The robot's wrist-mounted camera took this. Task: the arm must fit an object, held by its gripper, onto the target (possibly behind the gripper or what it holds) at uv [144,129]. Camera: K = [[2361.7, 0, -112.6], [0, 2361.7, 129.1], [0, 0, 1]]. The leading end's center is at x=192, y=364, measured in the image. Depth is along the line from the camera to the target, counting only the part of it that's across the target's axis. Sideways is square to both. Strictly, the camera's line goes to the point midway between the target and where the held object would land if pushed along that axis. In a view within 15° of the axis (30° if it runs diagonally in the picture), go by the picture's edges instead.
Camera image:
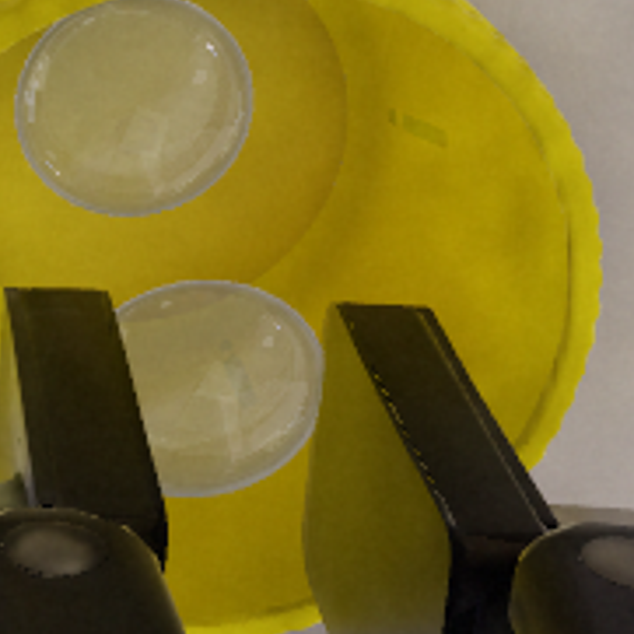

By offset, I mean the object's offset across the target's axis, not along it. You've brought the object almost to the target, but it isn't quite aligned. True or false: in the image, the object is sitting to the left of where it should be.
True
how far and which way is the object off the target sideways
2.9 mm left
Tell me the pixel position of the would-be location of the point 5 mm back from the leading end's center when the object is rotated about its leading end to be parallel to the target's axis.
x=204, y=399
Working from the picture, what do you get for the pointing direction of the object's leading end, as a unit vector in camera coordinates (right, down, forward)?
[-0.01, -0.64, 0.77]
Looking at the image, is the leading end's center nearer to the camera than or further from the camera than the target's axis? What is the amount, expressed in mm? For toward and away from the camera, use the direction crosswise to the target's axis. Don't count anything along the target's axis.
8.0 mm further
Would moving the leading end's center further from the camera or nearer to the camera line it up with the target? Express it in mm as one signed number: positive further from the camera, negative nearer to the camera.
-8.0
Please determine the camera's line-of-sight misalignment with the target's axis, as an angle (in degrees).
26
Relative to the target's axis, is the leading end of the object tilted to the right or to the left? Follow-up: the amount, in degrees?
8° right
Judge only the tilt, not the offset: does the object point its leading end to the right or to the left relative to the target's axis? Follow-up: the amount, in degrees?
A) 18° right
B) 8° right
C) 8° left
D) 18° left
B
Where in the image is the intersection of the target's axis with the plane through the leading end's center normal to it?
x=196, y=262
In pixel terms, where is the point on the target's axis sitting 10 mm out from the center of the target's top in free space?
x=165, y=183
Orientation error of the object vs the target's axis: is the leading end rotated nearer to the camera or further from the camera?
nearer
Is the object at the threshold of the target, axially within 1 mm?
no
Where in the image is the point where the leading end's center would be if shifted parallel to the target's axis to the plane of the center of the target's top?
x=141, y=223
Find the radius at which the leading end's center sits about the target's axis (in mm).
8.5
